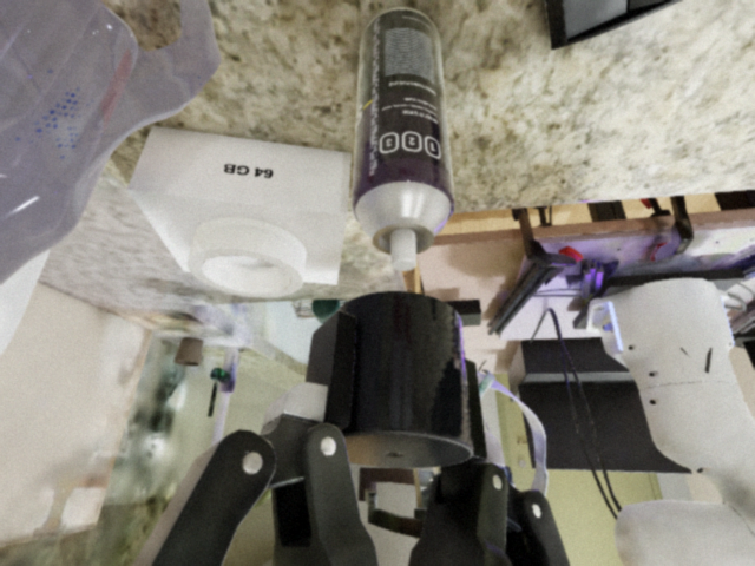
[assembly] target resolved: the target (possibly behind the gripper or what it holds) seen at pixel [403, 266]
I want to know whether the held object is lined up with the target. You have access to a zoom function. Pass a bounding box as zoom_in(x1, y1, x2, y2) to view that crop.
zoom_in(250, 190, 560, 500)
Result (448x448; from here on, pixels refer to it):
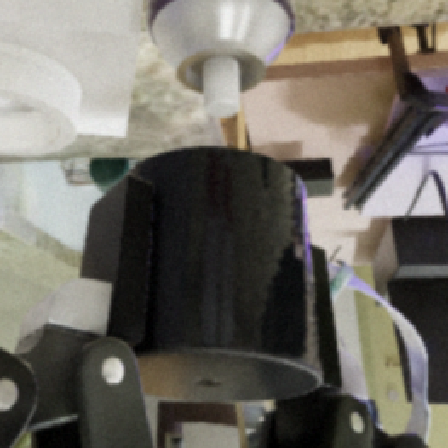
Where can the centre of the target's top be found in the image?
(221, 110)
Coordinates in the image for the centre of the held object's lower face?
(211, 199)
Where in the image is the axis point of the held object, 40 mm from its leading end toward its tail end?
(208, 347)
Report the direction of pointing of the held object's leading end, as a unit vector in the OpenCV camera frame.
[0.05, -0.81, 0.59]
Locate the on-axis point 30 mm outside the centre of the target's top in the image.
(222, 199)
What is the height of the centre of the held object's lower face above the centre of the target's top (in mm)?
33 mm
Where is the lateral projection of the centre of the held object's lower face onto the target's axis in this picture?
(222, 209)
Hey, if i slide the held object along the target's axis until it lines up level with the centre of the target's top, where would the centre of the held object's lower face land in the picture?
(211, 96)
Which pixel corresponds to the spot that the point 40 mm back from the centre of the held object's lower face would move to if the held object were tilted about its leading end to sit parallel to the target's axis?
(211, 352)
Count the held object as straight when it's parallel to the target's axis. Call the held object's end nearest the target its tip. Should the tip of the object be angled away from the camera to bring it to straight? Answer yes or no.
no
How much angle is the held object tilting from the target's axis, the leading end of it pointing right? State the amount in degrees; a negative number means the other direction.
+1
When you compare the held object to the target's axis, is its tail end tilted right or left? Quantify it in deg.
Left, 1 deg
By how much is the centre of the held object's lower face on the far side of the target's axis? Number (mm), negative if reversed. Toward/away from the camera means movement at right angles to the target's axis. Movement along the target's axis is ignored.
-10
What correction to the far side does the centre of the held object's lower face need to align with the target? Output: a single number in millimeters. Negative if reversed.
+10
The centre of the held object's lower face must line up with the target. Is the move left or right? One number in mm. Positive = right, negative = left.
+3
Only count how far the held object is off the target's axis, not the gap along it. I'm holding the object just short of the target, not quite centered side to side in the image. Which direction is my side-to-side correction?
Rightward.
